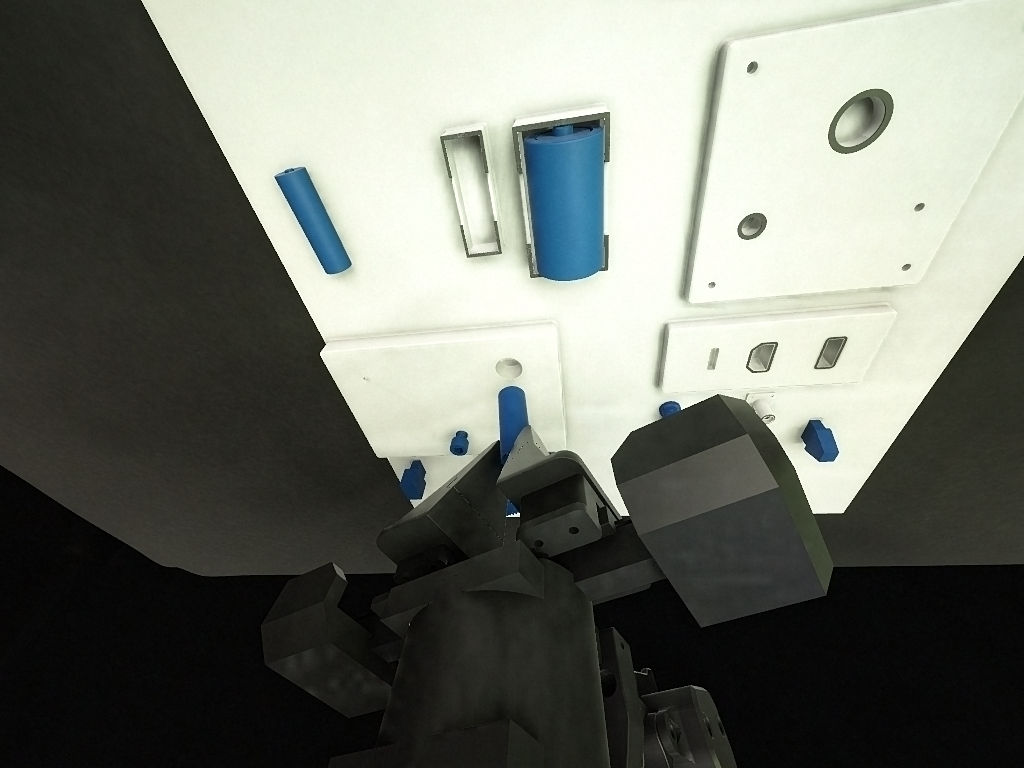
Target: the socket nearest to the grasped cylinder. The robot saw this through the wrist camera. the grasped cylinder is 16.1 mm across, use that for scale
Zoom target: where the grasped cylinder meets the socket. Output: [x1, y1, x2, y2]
[460, 350, 580, 470]
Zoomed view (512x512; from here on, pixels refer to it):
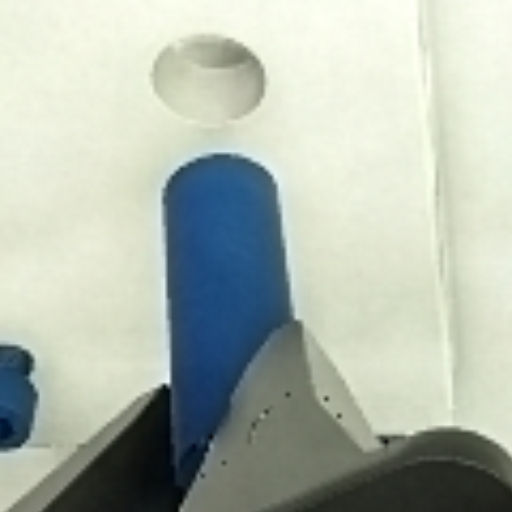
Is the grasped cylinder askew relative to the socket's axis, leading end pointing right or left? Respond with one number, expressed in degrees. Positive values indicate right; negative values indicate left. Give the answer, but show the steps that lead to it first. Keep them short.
Leading end at (220, 195)
30 mm back along its center line: (233, 355)
If it were straight, that would be at (202, 357)
The difference has a component of 30.7 px right
At about 7.97 px/mm, that's 30.7 / 7.97 = 3.9 mm
Its tail end leans asin(3.9 / 30) = 7° that way, so its leading end points left
Final answer: -7
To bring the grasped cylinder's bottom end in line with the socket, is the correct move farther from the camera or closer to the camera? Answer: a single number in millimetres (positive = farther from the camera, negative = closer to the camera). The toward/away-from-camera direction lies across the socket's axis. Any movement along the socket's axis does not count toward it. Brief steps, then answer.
Leading end at (220, 195), socket at (208, 81)
Gap along the axis ≈ 20.8 mm
Pushed straight in, it lands at (230, 100)
Its miss has a component of 16.5 px farther from the camera
Scale that way ≈ 5.26 px/mm
Offset = 16.5 / 5.26 = 3.1 mm
Final answer: -3.1
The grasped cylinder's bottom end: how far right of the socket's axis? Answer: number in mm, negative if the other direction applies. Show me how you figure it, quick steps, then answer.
Leading end at (220, 195), socket at (208, 81)
Gap along the axis ≈ 20.8 mm
Pushed straight in, it lands at (230, 100)
Its miss has a component of 24.3 px right
Scale that way ≈ 6.79 px/mm
Offset = 24.3 / 6.79 = 3.6 mm
Final answer: 3.6
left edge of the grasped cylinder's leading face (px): (162, 193)
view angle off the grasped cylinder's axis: 42 degrees
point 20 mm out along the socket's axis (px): (197, 172)
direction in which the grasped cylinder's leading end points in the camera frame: [-0.06, -0.64, 0.76]
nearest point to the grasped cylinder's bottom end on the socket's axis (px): (196, 175)
